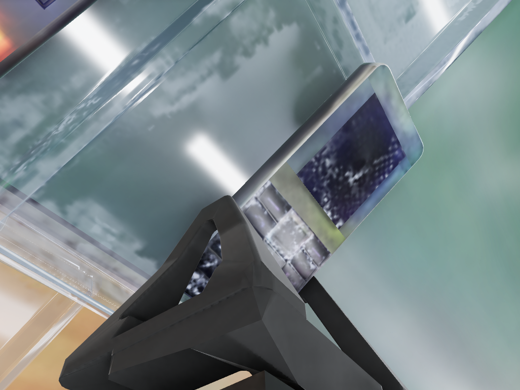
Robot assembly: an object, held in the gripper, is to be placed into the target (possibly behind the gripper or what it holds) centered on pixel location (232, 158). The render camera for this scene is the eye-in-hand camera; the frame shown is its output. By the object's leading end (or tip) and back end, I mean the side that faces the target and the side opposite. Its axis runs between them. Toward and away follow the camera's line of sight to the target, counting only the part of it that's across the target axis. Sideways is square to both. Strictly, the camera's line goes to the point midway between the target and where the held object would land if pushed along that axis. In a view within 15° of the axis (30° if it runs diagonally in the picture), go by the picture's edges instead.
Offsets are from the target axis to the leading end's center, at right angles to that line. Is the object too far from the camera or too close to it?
Too far from the camera, by 34 mm.
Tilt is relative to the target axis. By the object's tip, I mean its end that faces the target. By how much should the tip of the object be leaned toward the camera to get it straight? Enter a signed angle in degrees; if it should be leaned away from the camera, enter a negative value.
-2°
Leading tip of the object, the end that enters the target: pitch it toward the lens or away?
Away
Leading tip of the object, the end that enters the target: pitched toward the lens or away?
Toward the lens
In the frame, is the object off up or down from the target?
down
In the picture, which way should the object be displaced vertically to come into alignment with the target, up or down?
Up
